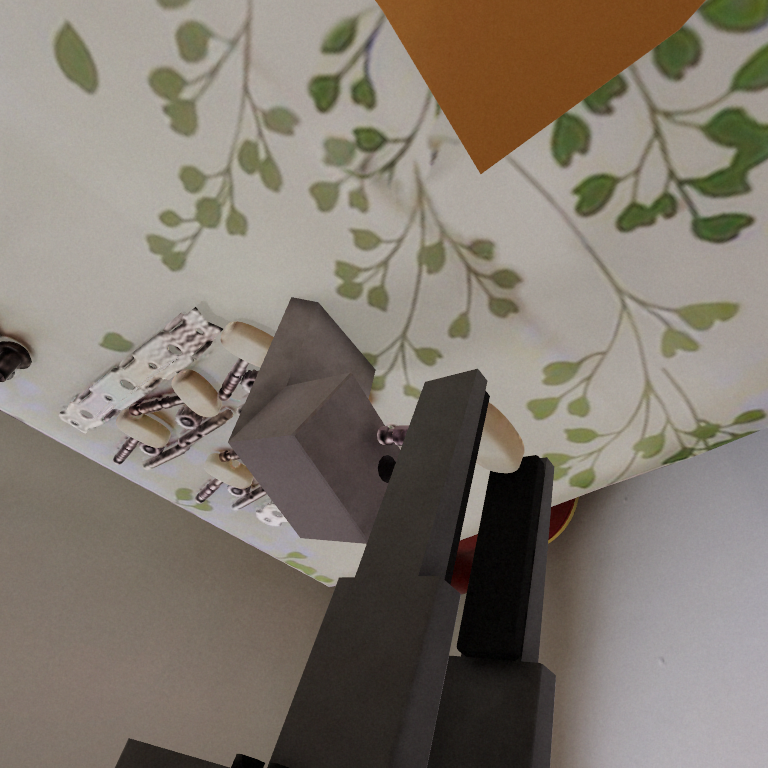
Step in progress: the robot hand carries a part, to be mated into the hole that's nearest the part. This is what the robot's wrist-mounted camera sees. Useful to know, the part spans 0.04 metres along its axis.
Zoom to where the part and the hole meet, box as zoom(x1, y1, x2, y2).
zoom(290, 350, 450, 510)
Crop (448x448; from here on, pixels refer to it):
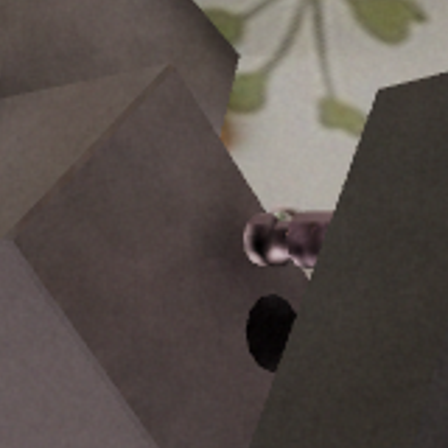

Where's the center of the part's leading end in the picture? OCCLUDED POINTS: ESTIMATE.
(262, 239)

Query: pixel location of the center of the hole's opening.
(273, 332)

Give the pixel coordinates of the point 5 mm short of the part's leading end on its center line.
(300, 239)

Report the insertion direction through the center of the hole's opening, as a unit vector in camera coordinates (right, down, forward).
[-0.70, 0.13, 0.70]

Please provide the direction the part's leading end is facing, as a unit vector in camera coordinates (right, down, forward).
[-0.71, 0.06, 0.70]

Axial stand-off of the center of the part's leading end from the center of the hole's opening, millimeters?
0.9 mm

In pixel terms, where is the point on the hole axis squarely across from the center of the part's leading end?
(280, 332)

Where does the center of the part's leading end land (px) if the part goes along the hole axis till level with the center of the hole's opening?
(255, 239)

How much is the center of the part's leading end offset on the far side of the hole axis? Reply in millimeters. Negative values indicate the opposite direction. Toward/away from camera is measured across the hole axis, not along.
-1.6

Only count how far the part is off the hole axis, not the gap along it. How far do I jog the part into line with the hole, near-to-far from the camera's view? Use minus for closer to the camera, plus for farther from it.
+1.6 mm

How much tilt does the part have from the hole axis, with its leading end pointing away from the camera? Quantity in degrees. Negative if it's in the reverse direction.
-1

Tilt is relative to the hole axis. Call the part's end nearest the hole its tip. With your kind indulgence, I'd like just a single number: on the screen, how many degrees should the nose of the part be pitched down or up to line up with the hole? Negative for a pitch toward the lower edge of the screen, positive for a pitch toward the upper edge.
-4°

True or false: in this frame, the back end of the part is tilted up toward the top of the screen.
False
